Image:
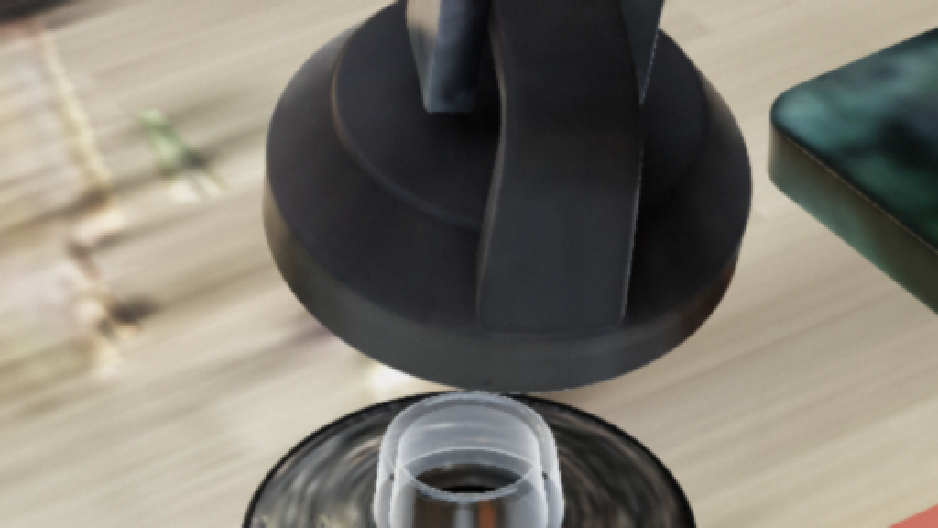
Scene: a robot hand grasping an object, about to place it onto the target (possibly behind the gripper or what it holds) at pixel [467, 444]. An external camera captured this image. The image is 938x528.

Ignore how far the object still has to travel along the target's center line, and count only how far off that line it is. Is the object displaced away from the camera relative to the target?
Yes
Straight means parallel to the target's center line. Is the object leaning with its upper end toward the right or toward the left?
Its upper end is leaning toward the right.
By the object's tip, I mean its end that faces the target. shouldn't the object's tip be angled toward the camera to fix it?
yes
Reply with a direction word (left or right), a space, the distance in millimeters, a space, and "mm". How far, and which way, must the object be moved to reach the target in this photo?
left 5.7 mm
